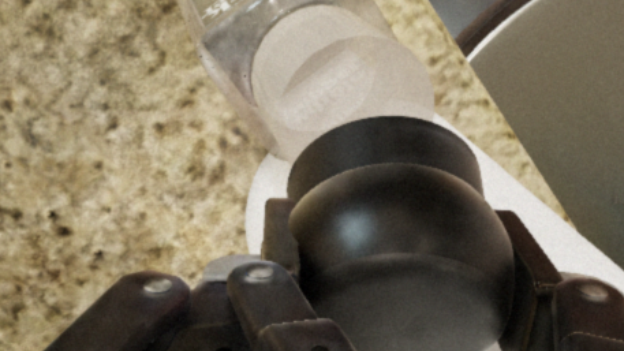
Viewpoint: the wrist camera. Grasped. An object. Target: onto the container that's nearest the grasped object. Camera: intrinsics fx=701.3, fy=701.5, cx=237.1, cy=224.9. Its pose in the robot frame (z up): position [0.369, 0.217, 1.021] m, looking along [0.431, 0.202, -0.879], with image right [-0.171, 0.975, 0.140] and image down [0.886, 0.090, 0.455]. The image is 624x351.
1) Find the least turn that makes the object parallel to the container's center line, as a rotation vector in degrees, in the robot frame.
[-8, -23, 0]
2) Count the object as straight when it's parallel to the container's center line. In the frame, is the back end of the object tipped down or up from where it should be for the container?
down
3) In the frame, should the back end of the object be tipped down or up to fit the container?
up
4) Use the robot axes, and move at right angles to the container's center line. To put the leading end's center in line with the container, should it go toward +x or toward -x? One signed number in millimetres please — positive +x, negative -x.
-13.9
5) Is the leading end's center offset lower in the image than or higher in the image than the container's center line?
lower
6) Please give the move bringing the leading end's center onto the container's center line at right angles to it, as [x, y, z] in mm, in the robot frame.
[-13.9, -6.5, 0.0]
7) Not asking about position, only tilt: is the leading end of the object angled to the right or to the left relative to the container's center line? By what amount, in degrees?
right, 11.5°
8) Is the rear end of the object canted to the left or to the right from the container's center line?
left
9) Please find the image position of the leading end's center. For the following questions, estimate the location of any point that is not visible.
(381, 188)
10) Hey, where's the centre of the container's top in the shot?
(356, 117)
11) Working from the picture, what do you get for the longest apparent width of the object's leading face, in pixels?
194 px
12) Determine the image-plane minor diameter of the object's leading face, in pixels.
133 px
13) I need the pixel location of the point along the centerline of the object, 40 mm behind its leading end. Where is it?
(394, 321)
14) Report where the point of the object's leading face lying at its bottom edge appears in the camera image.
(370, 249)
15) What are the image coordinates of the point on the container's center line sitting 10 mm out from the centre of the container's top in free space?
(368, 130)
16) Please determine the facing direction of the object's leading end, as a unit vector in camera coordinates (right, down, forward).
[0.07, -0.75, 0.66]
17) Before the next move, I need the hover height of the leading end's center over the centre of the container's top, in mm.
12.3 mm
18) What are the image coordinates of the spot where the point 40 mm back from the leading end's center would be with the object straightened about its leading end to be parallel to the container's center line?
(445, 269)
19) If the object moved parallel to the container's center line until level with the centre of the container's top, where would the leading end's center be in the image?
(366, 169)
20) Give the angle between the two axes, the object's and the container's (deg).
24.2°
